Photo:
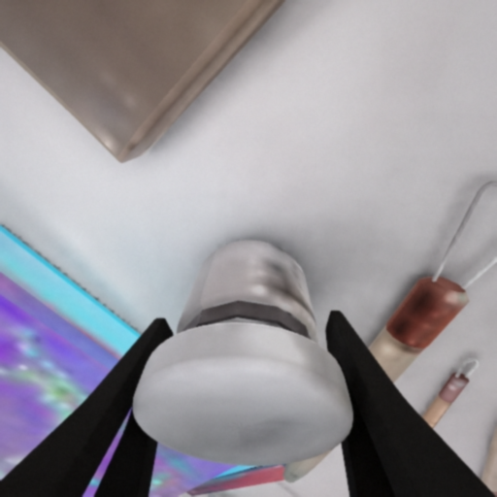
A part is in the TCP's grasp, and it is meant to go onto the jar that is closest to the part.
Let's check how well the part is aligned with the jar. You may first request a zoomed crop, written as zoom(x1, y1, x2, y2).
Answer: zoom(100, 200, 390, 490)
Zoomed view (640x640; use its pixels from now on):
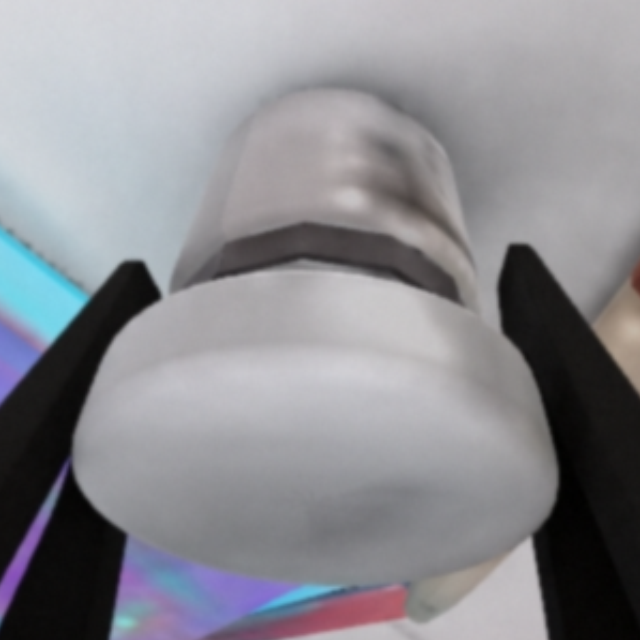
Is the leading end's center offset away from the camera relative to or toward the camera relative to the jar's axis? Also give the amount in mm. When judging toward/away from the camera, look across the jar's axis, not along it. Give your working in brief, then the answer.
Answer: Leading end at x=316, y=415, jar at x=320, y=369
Gap along the axis ≈ 14.9 mm
Pushed straight on, it lands at x=322, y=327
Its miss has a component of 42.2 px toward the camera
Scale that way ≈ 3.9 px/mm
Offset = 42.2 / 3.9 = 10.8 mm
Answer: Toward, 10.8 mm
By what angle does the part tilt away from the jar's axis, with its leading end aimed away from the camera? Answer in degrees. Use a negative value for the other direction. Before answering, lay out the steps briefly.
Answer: If it were straight, the part would be seen about 58° from end-on
It's seen about 62° from end-on
Its tail end leans 62 - 58 = 4° away from the camera, so its leading end points toward the camera
Answer: -4
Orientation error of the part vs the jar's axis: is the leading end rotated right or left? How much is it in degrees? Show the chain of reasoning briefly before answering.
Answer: Leading end at x=316, y=415
10 mm back along its center line: x=311, y=495
If it were straight, that would be at x=311, y=492
The difference has a component of 0.7 px right
At about 7.94 px/mm, that's 0.7 / 7.94 = 0.1 mm
Its tail end leans asin(0.1 / 10) = 1° that way, so its leading end points left
Answer: Left, 1°
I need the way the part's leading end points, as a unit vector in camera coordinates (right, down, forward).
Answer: [0.04, -0.55, 0.83]
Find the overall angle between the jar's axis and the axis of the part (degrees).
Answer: 4°
